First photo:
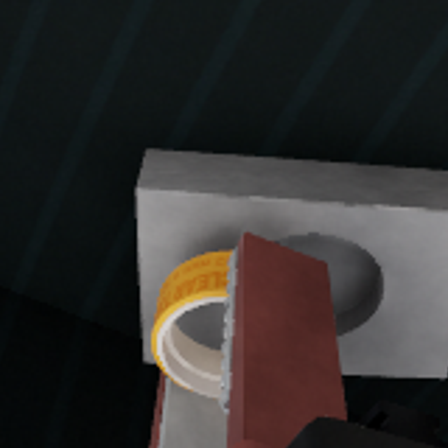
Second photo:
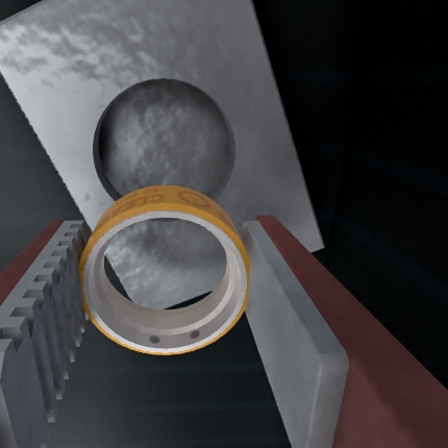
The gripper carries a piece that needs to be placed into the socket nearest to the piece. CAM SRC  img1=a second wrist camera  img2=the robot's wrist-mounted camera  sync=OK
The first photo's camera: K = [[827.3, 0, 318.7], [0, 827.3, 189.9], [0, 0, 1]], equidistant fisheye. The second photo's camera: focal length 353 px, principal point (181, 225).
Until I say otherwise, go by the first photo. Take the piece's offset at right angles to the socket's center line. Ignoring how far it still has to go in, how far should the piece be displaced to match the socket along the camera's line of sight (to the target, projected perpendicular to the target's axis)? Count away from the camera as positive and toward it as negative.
+9.0 mm
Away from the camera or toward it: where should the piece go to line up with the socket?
Away from it
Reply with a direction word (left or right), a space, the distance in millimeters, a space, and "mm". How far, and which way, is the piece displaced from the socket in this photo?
left 18.0 mm
